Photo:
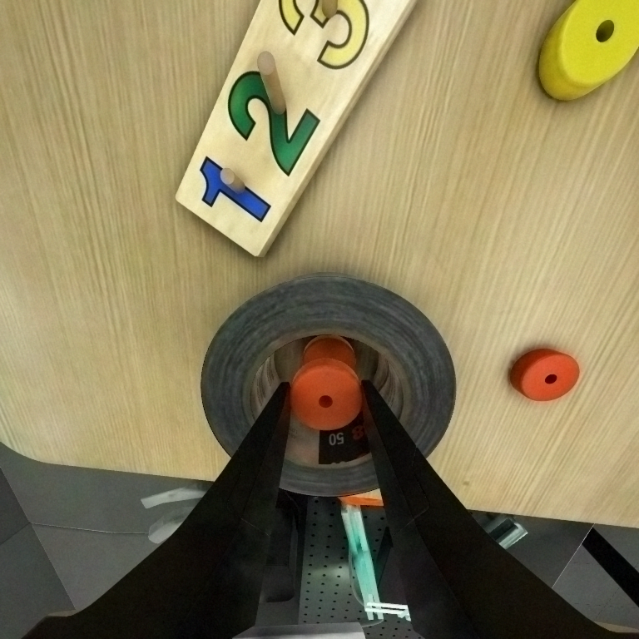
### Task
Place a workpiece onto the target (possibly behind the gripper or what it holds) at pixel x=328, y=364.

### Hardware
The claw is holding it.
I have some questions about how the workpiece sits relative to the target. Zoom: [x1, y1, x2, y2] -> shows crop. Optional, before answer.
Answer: [240, 310, 390, 460]
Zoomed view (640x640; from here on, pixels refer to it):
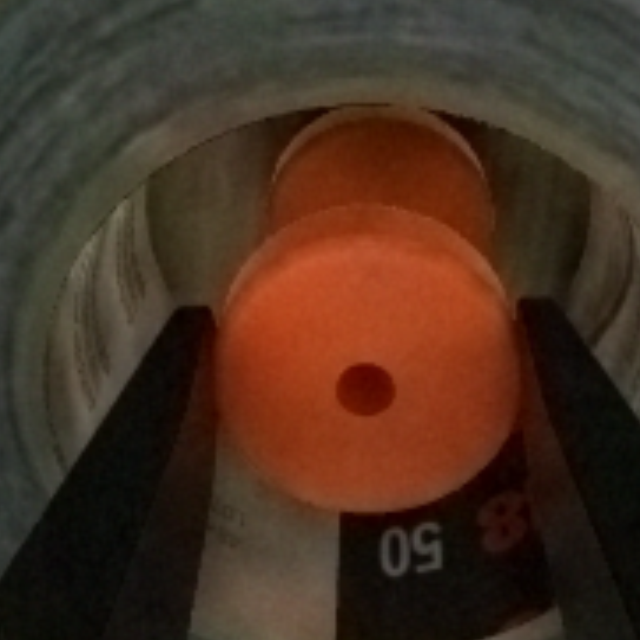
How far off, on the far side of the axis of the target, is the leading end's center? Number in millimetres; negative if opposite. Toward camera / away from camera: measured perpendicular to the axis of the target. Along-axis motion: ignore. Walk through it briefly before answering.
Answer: Leading end at (366, 335), target at (379, 229)
Gap along the axis ≈ 27.8 mm
Pushed straight on, it lands at (365, 228)
Its miss has a component of 1.2 px closer to the camera
Scale that way ≈ 5.64 px/mm
Offset = 1.2 / 5.64 = 0.2 mm
So: -0.2
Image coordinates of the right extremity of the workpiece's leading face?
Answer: (511, 334)
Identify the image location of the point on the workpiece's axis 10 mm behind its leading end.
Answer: (366, 384)
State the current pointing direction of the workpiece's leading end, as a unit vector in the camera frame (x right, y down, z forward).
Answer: [0.03, -0.22, 0.98]
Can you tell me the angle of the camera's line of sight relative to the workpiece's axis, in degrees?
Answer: 32°
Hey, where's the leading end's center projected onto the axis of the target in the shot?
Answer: (382, 336)
